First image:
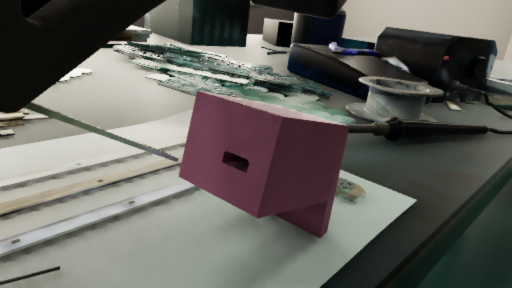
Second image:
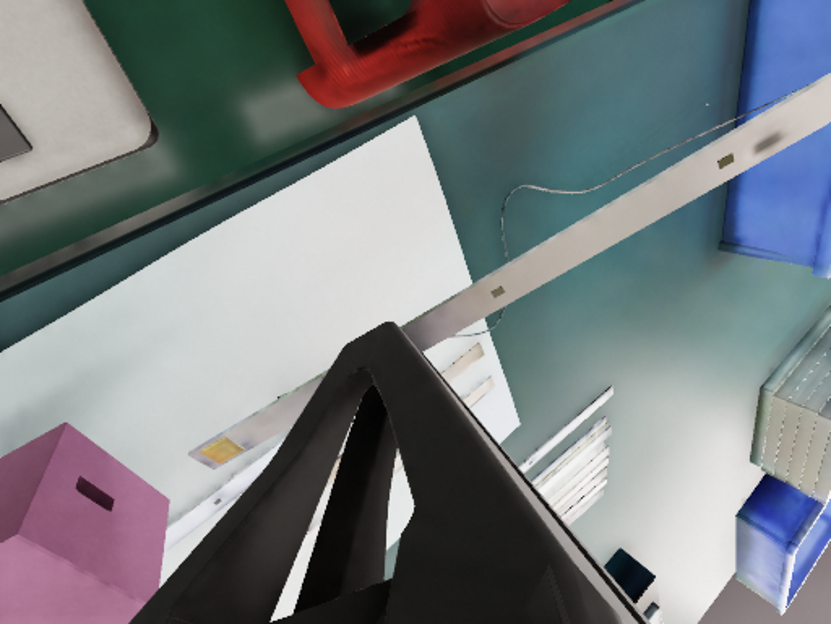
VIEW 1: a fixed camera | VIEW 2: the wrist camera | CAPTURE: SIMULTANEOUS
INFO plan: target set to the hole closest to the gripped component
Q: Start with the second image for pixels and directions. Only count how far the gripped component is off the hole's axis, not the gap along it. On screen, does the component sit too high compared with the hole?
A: No
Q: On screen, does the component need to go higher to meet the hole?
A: Yes
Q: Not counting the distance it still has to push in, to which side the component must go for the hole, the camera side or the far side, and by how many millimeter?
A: To the camera side, 4.8 mm.
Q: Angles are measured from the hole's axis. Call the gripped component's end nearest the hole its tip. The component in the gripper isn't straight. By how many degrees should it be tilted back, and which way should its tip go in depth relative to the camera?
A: 21.1°, tip toward the camera
